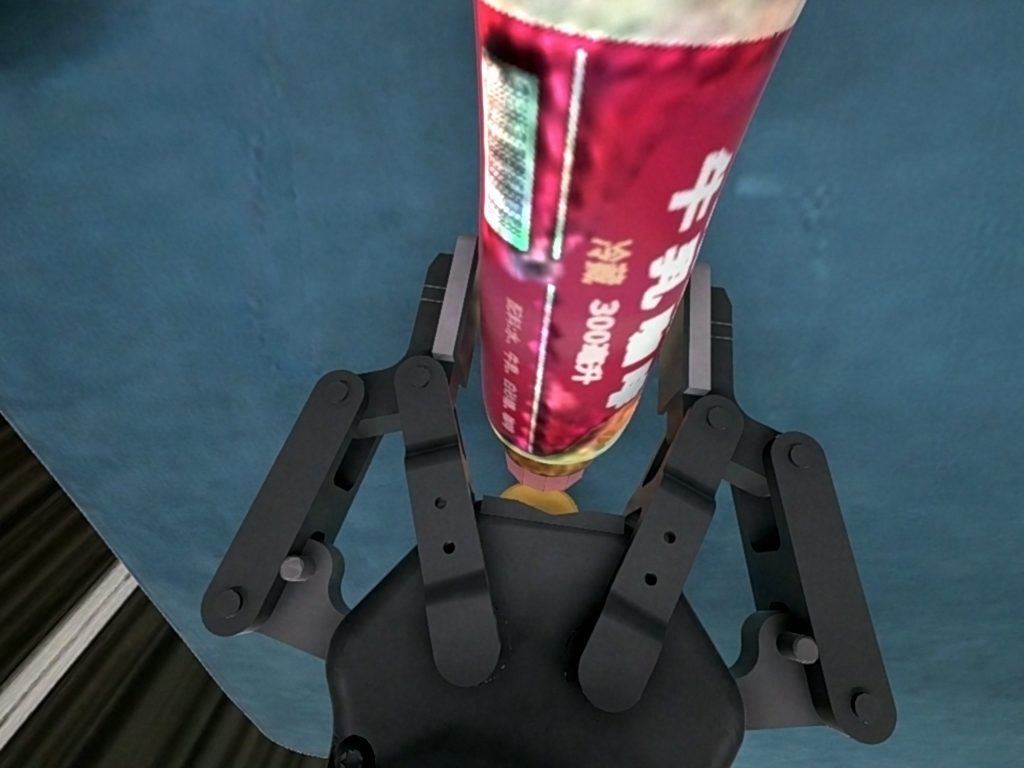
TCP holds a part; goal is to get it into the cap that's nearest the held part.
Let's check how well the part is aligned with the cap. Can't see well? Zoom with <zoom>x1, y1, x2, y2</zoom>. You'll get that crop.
<zoom>260, 150, 860, 750</zoom>
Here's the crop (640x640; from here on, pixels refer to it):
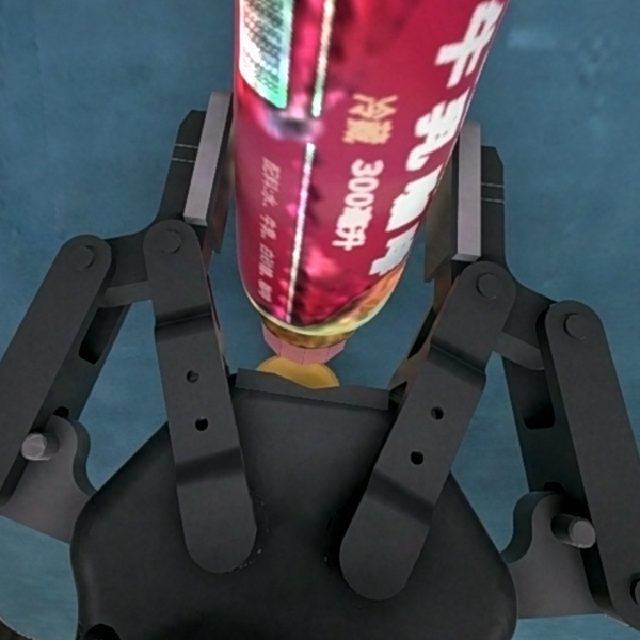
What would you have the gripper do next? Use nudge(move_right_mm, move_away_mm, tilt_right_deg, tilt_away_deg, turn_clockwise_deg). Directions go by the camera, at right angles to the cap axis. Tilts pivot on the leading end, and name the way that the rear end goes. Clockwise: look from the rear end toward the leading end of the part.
nudge(-0.2, 3.4, -1, 15, 0)
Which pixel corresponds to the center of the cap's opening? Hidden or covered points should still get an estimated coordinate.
(295, 386)
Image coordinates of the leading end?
(305, 325)
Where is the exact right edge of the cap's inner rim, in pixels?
(336, 393)
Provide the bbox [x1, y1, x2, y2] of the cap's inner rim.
[254, 356, 336, 420]
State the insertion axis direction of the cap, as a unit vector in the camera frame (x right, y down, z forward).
[-0.07, 0.82, 0.57]
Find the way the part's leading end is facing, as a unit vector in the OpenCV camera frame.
[-0.05, 0.64, 0.77]
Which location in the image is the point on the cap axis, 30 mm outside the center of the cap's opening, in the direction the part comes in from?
(303, 334)
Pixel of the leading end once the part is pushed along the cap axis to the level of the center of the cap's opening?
(295, 392)
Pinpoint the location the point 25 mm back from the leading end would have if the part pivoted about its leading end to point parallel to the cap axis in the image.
(312, 272)
